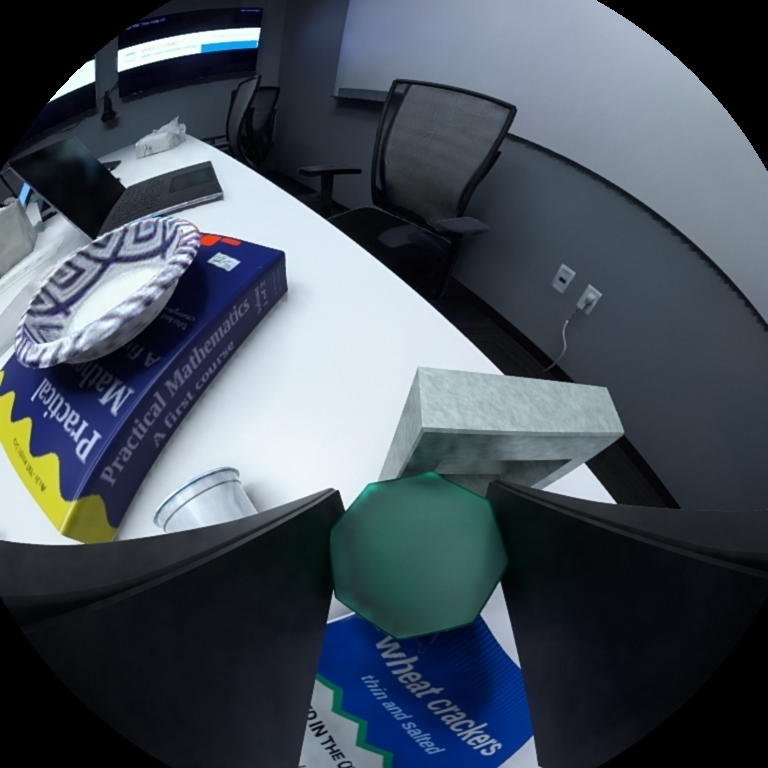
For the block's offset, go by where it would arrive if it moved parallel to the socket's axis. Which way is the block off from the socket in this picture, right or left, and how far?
Left, 24 mm
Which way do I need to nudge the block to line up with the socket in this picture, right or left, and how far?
Right, 24 mm
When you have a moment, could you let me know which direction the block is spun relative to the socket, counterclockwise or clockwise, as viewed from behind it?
Counterclockwise
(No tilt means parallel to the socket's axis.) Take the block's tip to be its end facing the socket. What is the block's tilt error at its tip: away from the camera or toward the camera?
The tip is off by 6° away from the camera.
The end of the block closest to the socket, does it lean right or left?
It leans left.
